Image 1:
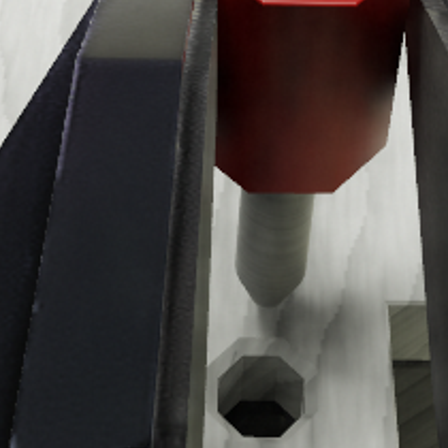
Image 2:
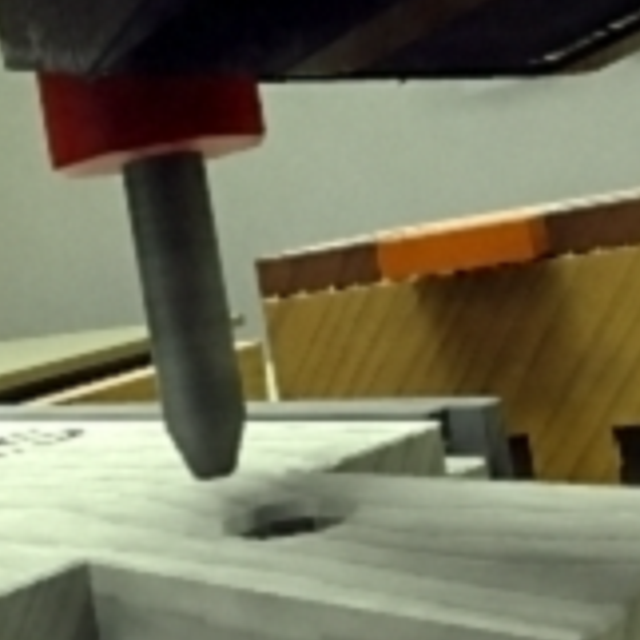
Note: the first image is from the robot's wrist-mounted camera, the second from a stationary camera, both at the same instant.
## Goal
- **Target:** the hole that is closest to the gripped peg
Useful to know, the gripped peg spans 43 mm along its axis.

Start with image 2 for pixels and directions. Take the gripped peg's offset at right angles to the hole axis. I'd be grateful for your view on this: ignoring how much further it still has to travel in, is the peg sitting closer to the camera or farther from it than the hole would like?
farther
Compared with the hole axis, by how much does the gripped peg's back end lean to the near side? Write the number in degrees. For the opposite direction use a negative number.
-1
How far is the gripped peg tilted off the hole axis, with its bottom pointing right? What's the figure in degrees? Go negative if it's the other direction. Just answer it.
0
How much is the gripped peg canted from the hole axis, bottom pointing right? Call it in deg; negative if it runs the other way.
0
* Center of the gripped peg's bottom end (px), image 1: [267, 293]
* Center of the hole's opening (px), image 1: [261, 388]
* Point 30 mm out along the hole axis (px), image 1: [277, 158]
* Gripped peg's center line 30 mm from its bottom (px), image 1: [291, 52]
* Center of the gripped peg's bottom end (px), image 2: [215, 476]
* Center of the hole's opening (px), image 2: [290, 517]
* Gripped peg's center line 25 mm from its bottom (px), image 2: [157, 130]
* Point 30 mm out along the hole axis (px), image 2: [213, 68]
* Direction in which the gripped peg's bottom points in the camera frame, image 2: [0.17, 0.99, -0.02]
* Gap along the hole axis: 0.0023 m
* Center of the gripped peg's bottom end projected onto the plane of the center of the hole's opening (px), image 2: [220, 508]
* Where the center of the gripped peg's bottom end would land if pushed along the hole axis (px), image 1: [266, 309]
